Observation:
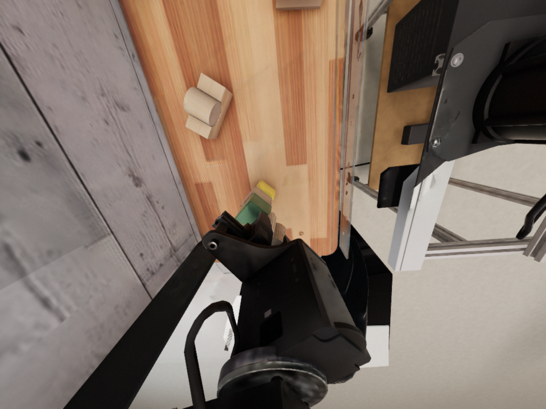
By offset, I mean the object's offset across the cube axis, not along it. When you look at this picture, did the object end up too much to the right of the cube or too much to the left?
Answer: right
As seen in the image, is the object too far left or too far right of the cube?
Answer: Too far right
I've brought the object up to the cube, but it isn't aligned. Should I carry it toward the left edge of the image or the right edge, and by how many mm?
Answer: The left edge, 20.0 mm
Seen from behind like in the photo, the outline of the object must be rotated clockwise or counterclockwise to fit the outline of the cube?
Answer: counterclockwise
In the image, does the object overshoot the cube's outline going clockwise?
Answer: Yes.
